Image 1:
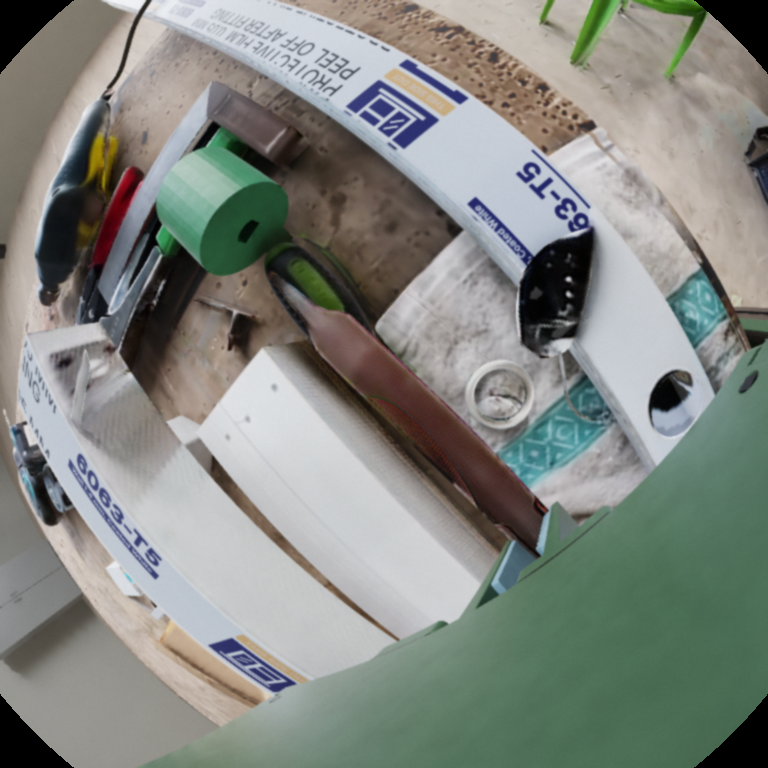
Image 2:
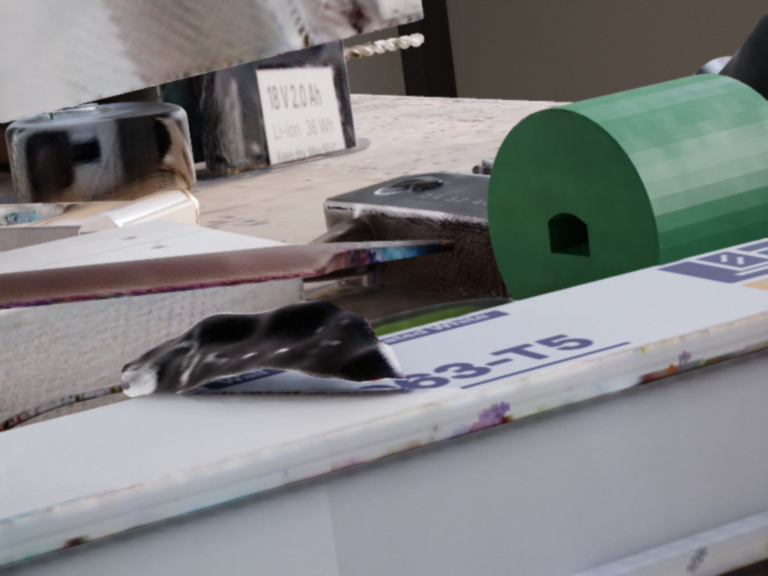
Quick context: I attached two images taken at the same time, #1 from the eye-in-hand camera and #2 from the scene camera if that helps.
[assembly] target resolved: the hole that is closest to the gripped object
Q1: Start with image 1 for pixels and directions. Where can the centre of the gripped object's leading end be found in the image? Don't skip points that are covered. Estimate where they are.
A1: (269,272)
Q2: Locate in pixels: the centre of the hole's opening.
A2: (247,231)
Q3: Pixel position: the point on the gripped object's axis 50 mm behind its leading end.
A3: (335,337)
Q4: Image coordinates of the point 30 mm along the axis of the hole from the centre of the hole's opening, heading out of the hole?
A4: (282,262)
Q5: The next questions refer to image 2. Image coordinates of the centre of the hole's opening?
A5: (568,233)
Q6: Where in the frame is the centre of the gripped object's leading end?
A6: (451,244)
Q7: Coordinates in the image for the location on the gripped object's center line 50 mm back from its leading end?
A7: (273,260)
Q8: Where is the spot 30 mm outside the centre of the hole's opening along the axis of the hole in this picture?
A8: (470,260)
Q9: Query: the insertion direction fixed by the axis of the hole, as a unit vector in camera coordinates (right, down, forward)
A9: [0.78, -0.21, 0.58]
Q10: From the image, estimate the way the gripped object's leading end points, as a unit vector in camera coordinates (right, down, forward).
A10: [0.79, -0.08, 0.61]
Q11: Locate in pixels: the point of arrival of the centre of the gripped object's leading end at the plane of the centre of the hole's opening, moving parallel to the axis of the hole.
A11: (545,220)
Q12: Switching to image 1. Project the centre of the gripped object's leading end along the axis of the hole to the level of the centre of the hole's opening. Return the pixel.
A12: (236,242)
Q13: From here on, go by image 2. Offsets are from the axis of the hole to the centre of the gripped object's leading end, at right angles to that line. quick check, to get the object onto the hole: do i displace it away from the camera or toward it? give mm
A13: toward the camera, 6.9 mm
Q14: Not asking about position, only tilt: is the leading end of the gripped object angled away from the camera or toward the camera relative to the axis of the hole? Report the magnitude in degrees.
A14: Away, 2.0 degrees
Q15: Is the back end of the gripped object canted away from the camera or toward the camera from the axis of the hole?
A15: Toward
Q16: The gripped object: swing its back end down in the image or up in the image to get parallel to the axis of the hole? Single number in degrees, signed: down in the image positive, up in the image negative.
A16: 7.7
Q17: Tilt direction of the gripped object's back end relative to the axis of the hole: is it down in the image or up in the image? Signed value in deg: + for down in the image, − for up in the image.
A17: -7.7
